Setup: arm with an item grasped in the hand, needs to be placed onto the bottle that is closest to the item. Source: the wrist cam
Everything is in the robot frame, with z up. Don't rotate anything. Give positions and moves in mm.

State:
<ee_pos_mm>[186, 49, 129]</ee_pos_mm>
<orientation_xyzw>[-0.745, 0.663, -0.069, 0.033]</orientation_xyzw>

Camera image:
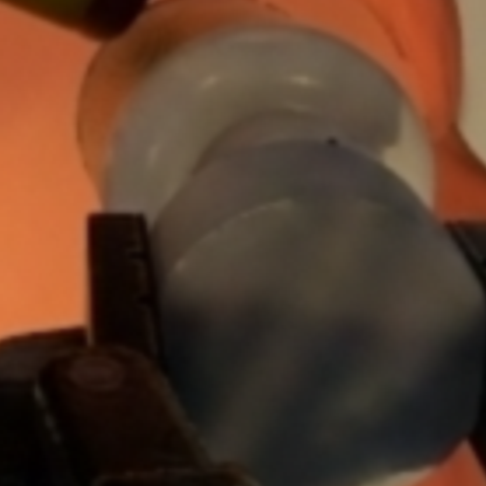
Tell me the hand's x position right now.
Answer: 186
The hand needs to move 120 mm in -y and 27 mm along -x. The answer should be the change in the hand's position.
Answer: [-27, -120, 0]
